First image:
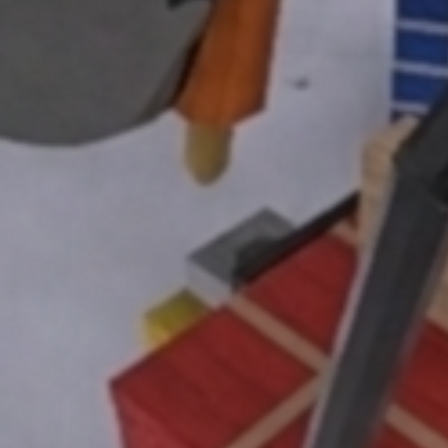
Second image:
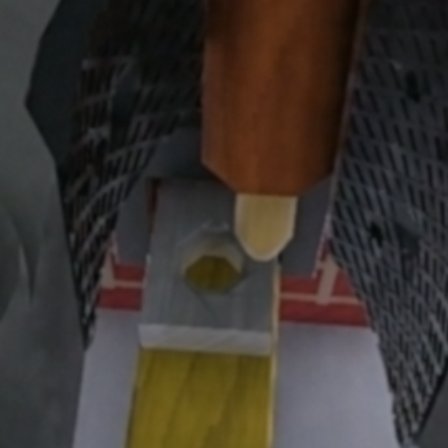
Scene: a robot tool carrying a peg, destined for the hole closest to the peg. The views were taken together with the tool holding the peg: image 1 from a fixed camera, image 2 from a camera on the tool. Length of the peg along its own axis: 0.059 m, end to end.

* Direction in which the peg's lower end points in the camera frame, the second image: [-0.07, 0.77, 0.63]
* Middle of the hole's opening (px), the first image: (267, 256)
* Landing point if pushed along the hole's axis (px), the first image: (211, 258)
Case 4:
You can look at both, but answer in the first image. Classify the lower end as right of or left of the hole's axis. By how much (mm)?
Left, 7.9 mm
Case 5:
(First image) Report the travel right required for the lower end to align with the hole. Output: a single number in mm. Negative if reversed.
7.9
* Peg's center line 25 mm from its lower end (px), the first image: (219, 34)
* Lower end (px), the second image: (261, 249)
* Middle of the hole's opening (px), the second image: (212, 260)
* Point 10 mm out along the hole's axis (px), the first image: (265, 204)
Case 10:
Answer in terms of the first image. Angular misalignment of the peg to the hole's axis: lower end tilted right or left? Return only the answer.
Left
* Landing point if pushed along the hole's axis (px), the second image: (255, 305)
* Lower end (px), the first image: (204, 179)
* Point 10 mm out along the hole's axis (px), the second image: (213, 221)
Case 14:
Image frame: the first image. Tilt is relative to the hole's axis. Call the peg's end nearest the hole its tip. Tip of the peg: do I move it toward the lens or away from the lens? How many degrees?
Toward the lens, 8°
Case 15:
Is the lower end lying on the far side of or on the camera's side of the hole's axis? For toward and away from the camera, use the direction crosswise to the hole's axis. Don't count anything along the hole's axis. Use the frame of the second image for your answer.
Camera's side
